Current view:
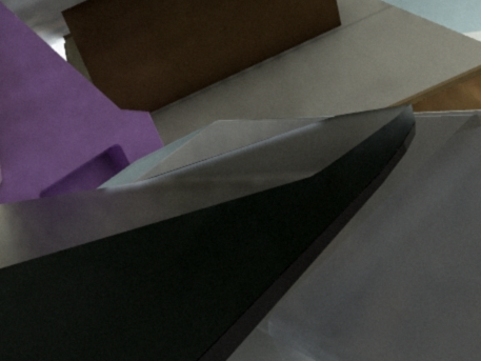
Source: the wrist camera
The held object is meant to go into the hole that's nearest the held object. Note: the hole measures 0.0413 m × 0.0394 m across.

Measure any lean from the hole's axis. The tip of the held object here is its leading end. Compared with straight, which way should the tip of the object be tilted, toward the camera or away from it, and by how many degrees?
Toward the camera, 4.4°
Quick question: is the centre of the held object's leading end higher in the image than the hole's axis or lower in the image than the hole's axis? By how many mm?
lower, 0.7 mm
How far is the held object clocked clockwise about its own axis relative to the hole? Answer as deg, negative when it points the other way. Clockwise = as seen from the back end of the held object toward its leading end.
-2.9
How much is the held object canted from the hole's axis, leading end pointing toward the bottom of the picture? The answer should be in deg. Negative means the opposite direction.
-4.6
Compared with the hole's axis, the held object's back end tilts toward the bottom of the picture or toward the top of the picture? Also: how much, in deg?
down, 4.6°
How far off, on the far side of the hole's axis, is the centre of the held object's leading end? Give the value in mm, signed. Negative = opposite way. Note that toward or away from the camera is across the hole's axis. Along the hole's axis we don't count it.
-1.9
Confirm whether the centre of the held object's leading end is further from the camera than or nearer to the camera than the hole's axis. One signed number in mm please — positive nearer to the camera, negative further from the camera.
1.9
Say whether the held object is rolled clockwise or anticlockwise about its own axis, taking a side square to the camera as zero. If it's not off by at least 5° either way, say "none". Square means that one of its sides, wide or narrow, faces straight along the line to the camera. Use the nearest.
clockwise
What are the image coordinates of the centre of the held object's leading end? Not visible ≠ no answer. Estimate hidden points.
(125, 213)
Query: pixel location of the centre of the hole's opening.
(102, 207)
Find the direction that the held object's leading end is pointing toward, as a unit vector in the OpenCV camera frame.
[-0.51, -0.19, 0.84]
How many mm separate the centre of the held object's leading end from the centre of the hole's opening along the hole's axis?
22.2 mm
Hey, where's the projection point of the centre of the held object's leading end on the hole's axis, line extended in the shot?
(130, 212)
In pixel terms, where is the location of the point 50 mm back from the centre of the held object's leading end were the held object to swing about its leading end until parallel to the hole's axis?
(217, 229)
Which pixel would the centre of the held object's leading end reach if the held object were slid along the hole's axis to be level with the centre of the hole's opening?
(98, 208)
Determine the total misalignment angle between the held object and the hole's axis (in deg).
6.4°
